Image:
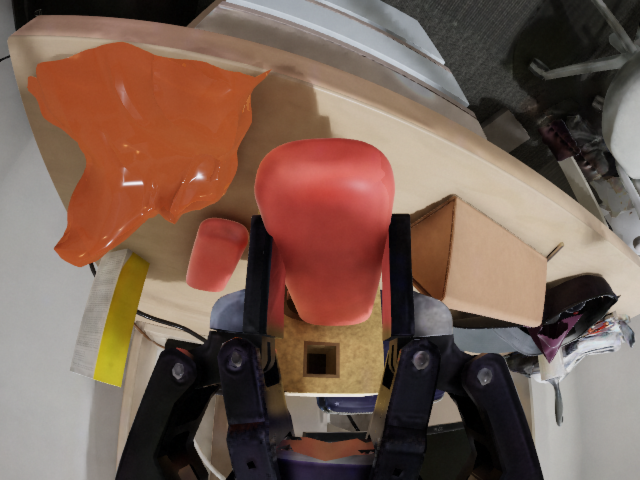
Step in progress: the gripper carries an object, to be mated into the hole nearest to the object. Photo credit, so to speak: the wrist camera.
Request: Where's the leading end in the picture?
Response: (334, 306)
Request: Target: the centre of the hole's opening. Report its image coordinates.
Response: (322, 299)
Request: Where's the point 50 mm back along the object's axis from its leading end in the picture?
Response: (331, 266)
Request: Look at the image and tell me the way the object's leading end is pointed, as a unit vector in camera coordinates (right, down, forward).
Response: [0.07, 0.52, 0.85]
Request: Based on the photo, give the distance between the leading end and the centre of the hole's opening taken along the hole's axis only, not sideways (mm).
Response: 6.6 mm
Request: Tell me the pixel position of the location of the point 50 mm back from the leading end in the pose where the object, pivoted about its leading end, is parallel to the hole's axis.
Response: (363, 268)
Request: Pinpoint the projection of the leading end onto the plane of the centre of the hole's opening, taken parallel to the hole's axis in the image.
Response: (332, 310)
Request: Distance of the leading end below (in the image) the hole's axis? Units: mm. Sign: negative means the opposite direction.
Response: 5.9
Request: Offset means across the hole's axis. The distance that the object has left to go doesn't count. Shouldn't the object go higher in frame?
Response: Yes
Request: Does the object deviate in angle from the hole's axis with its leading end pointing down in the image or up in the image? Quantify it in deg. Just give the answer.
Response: Down, 1°
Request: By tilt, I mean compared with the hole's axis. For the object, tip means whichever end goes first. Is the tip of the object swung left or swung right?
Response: It's swung right.
